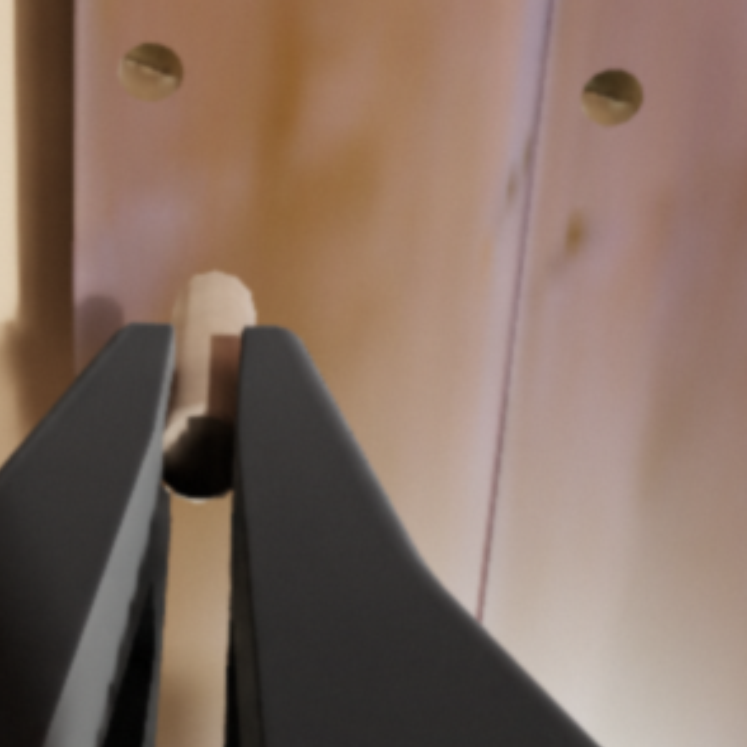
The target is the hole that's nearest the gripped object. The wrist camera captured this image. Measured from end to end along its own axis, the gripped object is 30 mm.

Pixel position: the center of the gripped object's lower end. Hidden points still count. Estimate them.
(214, 308)
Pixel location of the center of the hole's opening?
(150, 72)
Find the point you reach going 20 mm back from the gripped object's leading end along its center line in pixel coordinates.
(205, 398)
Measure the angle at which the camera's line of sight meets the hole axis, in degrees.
26°
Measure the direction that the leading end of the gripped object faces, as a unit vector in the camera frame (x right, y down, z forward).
[-0.04, -0.11, 0.99]
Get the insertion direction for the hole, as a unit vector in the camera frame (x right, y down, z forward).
[-0.08, -0.40, 0.91]
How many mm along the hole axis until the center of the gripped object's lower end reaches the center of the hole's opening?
30.9 mm
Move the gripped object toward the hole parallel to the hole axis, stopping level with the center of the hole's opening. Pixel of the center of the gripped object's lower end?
(208, 108)
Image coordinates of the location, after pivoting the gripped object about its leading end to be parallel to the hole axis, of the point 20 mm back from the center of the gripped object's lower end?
(220, 489)
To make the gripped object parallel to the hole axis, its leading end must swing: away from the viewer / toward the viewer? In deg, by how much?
toward, 17°
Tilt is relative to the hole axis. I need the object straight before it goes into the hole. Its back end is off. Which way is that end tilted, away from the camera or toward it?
Toward the camera.
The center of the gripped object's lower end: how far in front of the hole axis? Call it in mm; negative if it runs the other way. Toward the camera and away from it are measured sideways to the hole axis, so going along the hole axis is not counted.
-3.4
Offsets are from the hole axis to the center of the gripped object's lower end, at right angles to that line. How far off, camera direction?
3.4 mm too far from the camera.
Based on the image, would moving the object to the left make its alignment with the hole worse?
No
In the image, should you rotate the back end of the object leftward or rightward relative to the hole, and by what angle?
Rightward, 3°
